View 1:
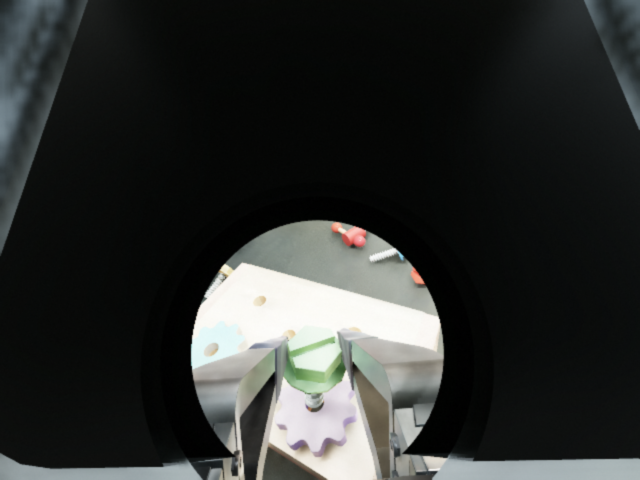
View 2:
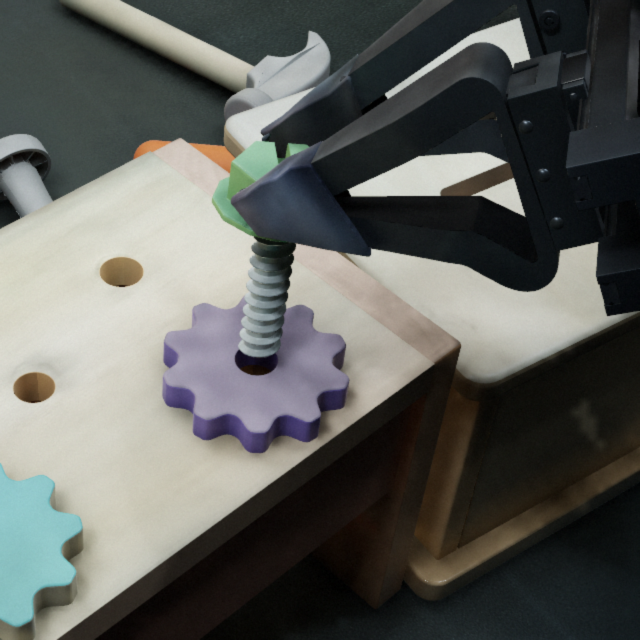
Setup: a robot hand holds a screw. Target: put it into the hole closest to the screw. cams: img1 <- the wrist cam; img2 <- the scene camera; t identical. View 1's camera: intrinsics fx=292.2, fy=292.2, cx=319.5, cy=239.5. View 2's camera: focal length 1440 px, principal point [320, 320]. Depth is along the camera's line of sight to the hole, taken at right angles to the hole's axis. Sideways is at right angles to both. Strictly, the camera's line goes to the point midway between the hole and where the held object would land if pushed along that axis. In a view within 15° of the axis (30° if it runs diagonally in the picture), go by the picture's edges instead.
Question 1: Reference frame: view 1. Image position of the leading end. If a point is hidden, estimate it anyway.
[313, 399]
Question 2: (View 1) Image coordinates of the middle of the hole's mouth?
[314, 401]
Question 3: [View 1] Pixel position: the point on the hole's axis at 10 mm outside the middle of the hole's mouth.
[311, 394]
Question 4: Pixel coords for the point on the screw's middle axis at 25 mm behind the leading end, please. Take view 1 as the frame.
[313, 379]
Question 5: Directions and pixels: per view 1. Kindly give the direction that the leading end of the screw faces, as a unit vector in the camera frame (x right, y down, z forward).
[-0.01, 0.79, 0.61]
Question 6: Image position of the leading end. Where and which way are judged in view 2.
[257, 350]
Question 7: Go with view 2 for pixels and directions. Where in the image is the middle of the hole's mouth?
[256, 359]
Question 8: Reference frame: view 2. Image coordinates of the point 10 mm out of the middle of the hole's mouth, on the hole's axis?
[258, 334]
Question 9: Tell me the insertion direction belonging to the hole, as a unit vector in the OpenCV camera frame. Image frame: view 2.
[-0.09, 0.70, 0.71]
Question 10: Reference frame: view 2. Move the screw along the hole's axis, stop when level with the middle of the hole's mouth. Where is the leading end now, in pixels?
[256, 359]
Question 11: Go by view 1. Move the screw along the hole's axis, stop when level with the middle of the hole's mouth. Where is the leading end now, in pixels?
[314, 401]
